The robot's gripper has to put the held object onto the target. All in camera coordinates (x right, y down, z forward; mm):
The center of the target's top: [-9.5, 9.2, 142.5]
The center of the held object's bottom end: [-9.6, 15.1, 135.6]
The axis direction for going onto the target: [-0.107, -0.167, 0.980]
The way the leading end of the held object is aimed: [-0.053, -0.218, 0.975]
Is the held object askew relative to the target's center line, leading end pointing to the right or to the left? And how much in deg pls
Right, 3°
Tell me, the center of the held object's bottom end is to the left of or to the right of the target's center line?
Left
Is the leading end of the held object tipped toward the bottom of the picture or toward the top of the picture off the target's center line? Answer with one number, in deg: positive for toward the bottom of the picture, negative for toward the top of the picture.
-3
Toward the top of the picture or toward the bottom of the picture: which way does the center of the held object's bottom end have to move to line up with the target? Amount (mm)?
Up, 5 mm
